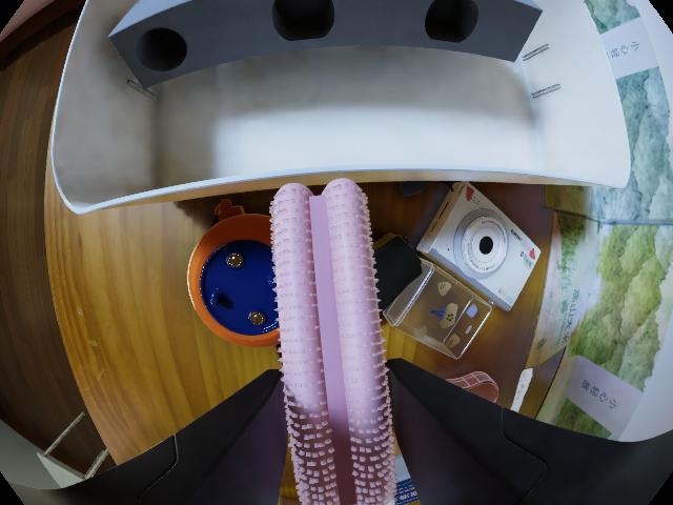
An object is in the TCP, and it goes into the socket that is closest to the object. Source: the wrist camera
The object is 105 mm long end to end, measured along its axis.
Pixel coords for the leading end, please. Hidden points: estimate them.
[317, 190]
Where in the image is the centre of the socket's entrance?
[303, 15]
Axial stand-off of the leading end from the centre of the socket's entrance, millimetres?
97.5 mm
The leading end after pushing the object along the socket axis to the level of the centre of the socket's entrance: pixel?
[304, 21]
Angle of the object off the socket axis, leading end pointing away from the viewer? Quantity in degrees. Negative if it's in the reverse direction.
-1
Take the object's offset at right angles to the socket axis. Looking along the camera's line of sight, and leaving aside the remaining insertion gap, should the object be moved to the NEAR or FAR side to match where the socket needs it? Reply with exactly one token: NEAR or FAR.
NEAR
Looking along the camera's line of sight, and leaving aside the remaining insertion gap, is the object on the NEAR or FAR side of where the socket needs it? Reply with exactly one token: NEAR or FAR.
FAR
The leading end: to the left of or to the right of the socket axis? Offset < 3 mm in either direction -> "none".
none
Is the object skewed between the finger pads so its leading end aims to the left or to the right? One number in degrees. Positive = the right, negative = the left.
0
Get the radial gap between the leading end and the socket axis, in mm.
3.6 mm
